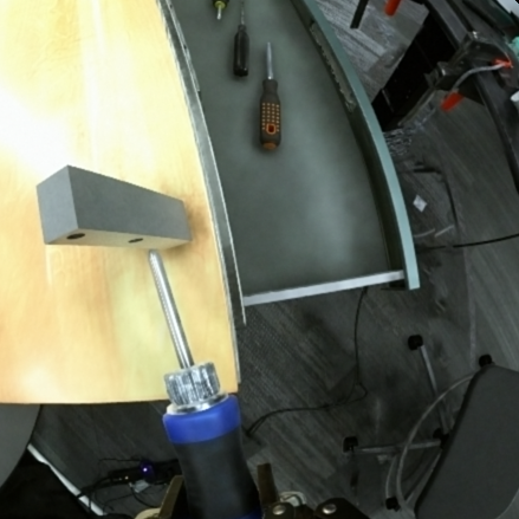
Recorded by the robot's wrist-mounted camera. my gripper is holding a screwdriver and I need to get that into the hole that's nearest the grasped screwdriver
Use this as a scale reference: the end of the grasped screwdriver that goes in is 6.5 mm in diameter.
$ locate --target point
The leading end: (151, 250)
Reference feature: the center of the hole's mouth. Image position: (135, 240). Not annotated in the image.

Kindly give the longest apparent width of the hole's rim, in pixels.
15 px

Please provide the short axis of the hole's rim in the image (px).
3 px

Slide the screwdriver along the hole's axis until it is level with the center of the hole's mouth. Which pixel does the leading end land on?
(148, 235)

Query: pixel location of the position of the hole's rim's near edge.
(135, 239)

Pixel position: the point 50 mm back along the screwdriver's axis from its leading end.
(182, 352)

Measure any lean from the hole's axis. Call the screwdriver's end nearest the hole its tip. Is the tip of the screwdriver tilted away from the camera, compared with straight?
Yes

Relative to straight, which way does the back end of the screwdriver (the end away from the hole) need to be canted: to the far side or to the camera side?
Far side

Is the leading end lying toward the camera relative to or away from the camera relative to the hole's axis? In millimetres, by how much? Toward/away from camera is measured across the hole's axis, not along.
Hard to tell from this view: probably between 15.0 mm toward and 2.0 mm toward. I'd look again from closer, or from another side.

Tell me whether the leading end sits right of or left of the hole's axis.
right

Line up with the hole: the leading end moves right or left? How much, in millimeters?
left, 6.7 mm

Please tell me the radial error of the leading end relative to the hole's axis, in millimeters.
8.1 mm
